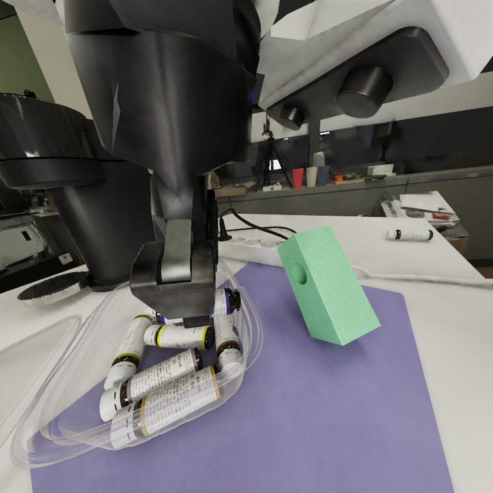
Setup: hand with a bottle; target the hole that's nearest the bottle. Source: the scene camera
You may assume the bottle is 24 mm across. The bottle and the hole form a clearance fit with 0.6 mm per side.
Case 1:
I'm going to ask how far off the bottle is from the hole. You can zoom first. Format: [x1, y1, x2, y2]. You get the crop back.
[200, 200, 350, 350]
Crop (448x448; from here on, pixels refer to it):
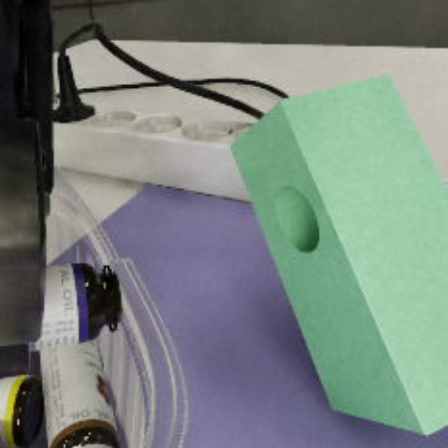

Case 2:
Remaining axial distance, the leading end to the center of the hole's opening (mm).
72 mm

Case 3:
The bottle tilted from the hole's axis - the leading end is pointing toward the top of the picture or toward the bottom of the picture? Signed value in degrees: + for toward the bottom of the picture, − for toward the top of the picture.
10

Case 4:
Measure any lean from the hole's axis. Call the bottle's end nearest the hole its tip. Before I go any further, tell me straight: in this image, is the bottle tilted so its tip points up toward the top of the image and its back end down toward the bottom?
No

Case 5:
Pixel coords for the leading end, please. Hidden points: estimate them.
(117, 296)

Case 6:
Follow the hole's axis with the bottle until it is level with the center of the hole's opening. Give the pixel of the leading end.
(303, 234)

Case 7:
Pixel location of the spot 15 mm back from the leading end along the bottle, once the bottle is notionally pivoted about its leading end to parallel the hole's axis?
(71, 312)

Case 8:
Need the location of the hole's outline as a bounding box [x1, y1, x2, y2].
[275, 185, 319, 252]

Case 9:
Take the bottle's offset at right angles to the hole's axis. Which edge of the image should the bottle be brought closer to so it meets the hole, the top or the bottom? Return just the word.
top

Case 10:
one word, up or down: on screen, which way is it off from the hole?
down

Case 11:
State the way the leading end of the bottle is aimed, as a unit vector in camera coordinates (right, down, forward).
[0.97, -0.06, 0.24]

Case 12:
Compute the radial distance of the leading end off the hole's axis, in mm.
6
